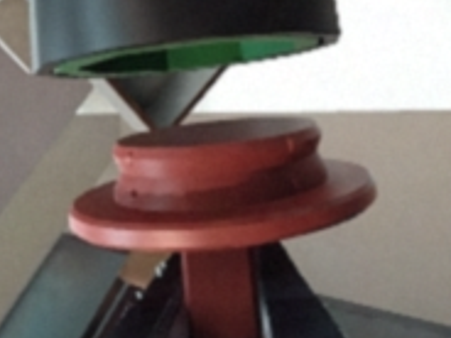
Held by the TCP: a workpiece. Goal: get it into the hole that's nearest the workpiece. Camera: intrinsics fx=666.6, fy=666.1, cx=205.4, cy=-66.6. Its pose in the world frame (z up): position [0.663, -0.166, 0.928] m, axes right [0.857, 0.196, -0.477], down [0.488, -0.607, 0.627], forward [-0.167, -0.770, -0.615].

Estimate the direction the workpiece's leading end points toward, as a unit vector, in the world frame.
[-0.59, 0.44, -0.67]
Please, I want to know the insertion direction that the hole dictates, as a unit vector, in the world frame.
[-0.61, 0.34, -0.71]
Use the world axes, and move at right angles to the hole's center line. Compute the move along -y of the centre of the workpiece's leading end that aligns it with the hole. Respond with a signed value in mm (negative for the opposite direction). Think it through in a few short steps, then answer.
Move right ≈ -3.7 mm, along [0.79, 0.24, -0.56]
Move farther from the camera ≈ 0.1 mm, along [-0.02, -0.91, -0.42]
y: -3.7 × 0.24 + 0.1 × -0.91 = -1.0 mm
Final answer: 1.0
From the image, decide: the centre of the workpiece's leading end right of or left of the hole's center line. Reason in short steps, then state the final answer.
Leading end at (216, 130), hole at (189, 58)
Gap along the axis ≈ 14.4 mm
Pushed straight in, it lands at (207, 56)
Its miss has a component of 18.5 px right
Scale that way ≈ 4.96 px/mm
Offset = 18.5 / 4.96 = 3.7 mm
Final answer: right
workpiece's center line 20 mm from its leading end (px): (227, 238)
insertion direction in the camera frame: [-0.11, -0.95, 0.28]
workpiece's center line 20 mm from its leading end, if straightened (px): (228, 240)
